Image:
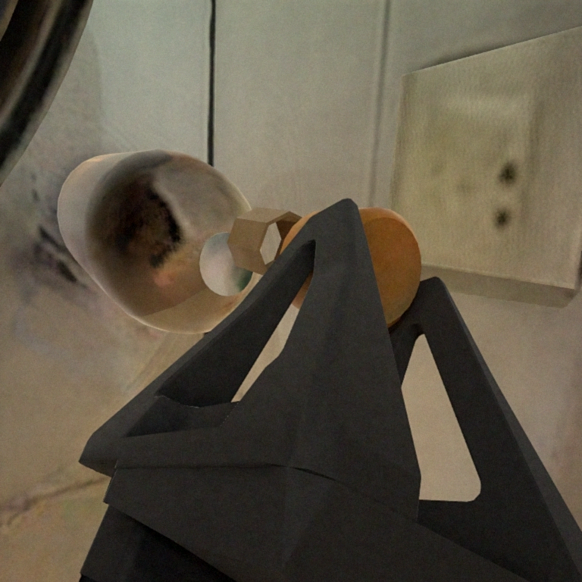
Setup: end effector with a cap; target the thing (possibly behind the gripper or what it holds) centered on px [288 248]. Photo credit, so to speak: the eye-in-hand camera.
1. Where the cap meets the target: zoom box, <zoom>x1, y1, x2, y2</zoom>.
<zoom>110, 110, 380, 380</zoom>
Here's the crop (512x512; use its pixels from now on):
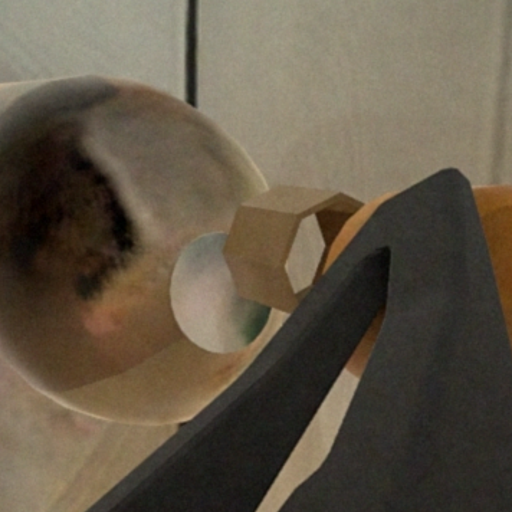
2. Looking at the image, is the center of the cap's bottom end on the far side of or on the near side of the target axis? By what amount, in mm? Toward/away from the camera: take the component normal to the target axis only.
near side, 8.4 mm
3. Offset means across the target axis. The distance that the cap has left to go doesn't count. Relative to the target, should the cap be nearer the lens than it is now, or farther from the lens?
Farther
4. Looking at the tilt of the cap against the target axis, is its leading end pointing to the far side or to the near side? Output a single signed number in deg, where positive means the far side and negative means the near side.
4.5
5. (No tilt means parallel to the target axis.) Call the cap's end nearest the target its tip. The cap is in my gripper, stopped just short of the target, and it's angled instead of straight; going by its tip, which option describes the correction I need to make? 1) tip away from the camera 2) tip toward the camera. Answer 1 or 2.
2
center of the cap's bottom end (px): [408, 292]
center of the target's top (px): [339, 262]
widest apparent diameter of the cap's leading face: 203 px
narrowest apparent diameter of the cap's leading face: 165 px
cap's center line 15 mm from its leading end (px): [463, 303]
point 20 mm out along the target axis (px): [397, 276]
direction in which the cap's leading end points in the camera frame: [-0.49, -0.16, 0.85]
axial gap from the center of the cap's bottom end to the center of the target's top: 34.4 mm
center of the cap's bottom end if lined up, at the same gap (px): [448, 288]
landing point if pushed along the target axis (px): [302, 265]
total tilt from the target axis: 4.8°
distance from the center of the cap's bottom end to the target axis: 8.7 mm
